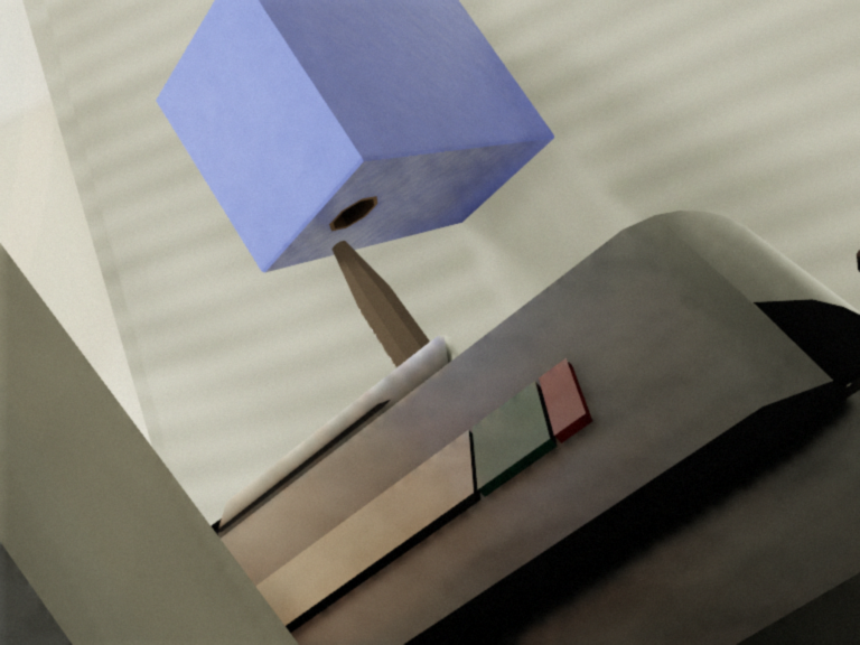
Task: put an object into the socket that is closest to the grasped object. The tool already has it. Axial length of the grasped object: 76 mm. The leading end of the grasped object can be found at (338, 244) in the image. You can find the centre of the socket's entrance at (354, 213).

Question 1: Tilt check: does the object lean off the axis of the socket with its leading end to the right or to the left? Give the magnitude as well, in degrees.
2° left

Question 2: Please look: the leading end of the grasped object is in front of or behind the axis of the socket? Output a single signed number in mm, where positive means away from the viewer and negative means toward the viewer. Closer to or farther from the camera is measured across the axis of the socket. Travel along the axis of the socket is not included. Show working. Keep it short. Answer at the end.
Leading end at (338, 244), socket at (354, 213)
Gap along the axis ≈ 3.0 mm
Pushed straight in, it lands at (329, 230)
Its miss has a component of 0.9 px away from the viewer
Scale that way ≈ 1.78 px/mm
Offset = 0.9 / 1.78 = 0.5 mm
=> 0.5

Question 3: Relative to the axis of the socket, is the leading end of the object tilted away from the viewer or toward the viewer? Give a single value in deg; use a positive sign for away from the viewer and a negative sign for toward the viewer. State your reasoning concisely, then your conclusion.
Leading end at (338, 244)
20 mm back along its center line: (399, 335)
If it were straight, that would be at (398, 339)
The difference has a component of 1.7 px toward the viewer
At about 0.9 px/mm, that's 1.7 / 0.9 = 1.9 mm
Its rear end leans asin(1.9 / 20) = 5° that way, so its leading end points away from the viewer
=> 5
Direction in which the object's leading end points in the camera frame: [-0.55, -0.80, 0.24]
